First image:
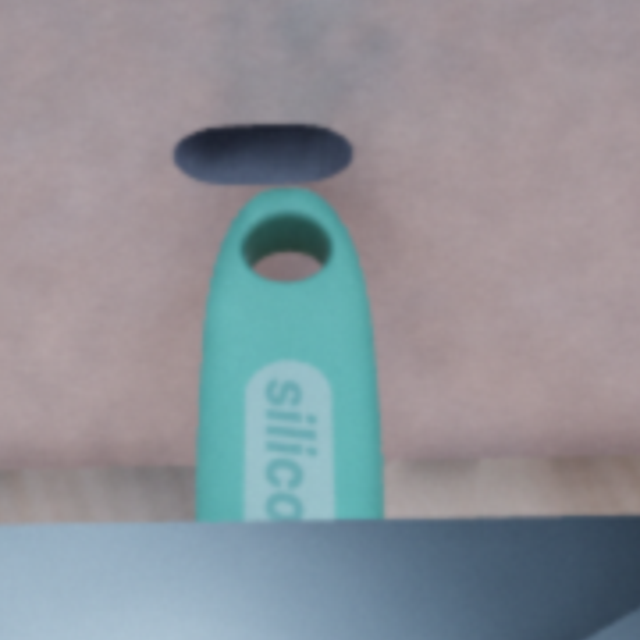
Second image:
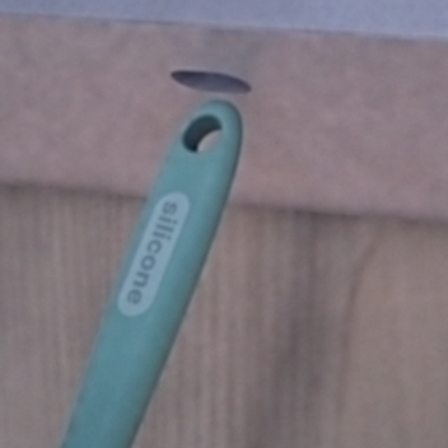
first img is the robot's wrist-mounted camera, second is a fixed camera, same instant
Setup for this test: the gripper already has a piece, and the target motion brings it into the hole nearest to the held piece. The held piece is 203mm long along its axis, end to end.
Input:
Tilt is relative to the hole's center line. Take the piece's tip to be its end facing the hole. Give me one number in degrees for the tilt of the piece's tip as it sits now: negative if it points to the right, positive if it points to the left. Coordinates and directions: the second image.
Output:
-4°
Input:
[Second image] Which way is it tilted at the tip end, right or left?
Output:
right
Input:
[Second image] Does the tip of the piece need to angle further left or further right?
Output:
Further left
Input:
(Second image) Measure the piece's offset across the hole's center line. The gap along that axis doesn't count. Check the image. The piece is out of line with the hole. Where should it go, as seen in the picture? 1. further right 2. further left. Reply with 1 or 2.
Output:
2
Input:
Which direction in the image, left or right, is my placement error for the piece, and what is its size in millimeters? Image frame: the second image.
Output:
Right, 3.2 mm
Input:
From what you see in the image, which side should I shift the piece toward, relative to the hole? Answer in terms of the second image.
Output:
The left
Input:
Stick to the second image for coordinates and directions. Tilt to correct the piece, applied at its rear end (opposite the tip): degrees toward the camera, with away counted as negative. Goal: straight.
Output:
-4°
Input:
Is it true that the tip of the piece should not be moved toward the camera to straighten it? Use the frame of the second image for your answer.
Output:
No
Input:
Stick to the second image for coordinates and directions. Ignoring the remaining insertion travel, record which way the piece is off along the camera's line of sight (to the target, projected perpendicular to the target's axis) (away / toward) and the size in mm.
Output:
Away, 1.1 mm
